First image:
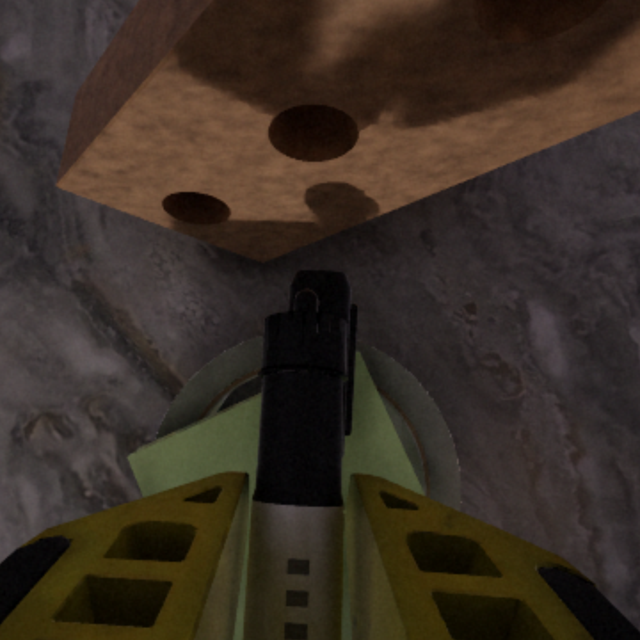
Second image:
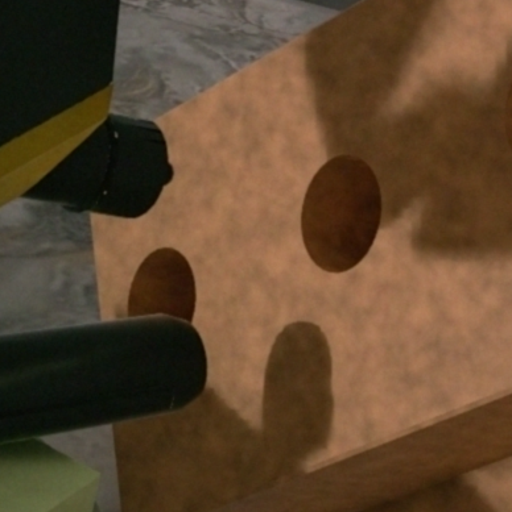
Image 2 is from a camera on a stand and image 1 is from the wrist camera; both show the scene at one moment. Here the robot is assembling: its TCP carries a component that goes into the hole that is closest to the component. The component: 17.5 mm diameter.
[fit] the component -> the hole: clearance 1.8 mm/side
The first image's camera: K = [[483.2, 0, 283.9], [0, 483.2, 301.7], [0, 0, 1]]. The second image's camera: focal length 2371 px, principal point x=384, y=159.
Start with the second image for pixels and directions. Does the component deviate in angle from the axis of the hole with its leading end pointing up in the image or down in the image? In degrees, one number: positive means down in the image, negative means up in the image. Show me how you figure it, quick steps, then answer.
Leading end at x=170, y=174
10 mm back along its center line: x=122, y=165
If it were straight, that would be at x=122, y=166
The difference has a component of 0.6 px up in the image
At about 6.15 px/mm, that's 0.6 / 6.15 = 0.1 mm
Its tail end leans asin(0.1 / 10) = 1° that way, so its leading end points down in the image
So: 1
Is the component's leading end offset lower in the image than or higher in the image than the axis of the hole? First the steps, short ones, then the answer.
Leading end at x=170, y=174, hole at x=340, y=213
Gap along the axis ≈ 38.8 mm
Pushed straight in, it lands at x=344, y=204
Its miss has a component of 10.0 px up in the image
Scale that way ≈ 5.66 px/mm
Offset = 10.0 / 5.66 = 1.8 mm
So: Higher
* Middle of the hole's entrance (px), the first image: x=313, y=135
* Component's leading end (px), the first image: x=306, y=289
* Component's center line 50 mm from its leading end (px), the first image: x=295, y=560
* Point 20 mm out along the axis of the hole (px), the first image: x=309, y=212
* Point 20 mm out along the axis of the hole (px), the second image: x=253, y=199
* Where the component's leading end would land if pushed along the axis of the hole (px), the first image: x=313, y=130
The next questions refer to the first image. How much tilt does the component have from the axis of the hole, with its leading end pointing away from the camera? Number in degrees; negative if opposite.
1
